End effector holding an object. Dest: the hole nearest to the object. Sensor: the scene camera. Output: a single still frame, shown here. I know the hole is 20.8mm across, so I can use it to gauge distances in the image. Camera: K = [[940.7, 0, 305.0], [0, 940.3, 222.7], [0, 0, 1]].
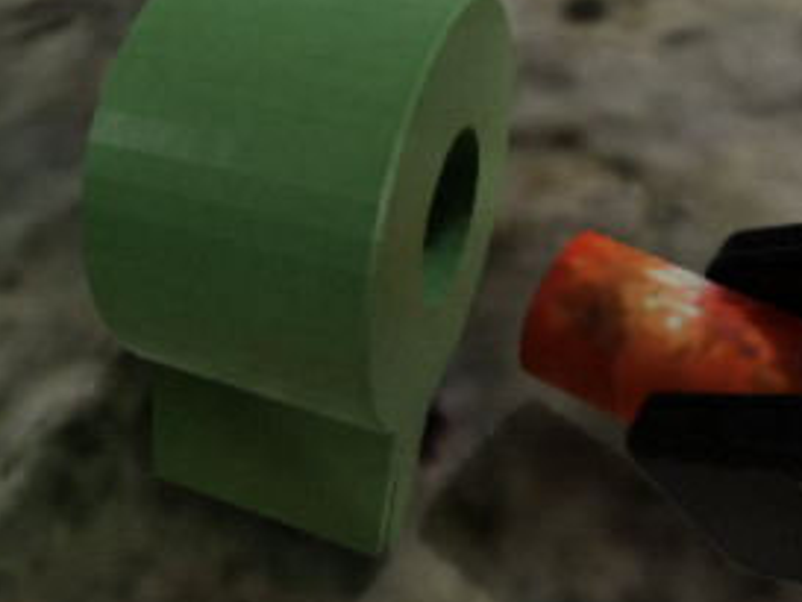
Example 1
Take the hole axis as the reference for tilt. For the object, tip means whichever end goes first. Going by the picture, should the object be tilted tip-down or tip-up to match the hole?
tip-down
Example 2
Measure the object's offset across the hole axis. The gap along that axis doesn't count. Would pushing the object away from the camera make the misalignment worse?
Yes
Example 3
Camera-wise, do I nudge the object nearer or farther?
nearer
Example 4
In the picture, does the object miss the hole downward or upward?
It misses downward in the picture.
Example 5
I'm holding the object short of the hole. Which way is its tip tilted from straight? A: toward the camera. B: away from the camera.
B
